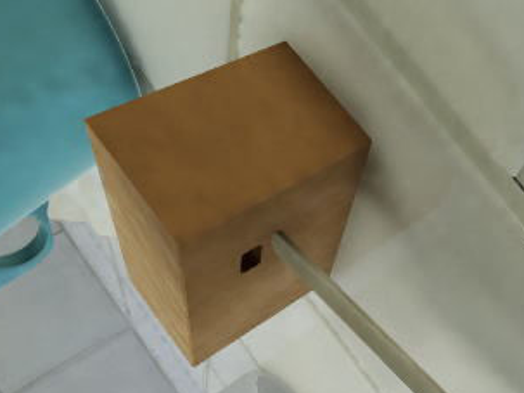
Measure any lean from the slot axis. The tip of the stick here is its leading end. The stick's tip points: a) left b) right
a
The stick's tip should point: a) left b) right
b
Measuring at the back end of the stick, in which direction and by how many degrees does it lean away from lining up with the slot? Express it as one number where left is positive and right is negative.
-5.2°
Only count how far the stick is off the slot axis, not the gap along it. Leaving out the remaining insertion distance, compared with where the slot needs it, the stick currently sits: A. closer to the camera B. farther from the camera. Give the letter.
A
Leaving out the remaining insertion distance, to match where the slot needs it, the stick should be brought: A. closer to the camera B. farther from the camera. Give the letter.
B
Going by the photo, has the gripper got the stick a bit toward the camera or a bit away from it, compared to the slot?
A bit toward the camera, 4.0 mm.
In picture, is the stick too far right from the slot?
Yes
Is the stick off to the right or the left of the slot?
It's off to the right.
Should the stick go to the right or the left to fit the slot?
It should go to the left.
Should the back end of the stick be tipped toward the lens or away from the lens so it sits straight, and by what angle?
Away from the lens, 12.4°
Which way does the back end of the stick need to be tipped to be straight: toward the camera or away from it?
The back end needs to be tipped away from the camera.
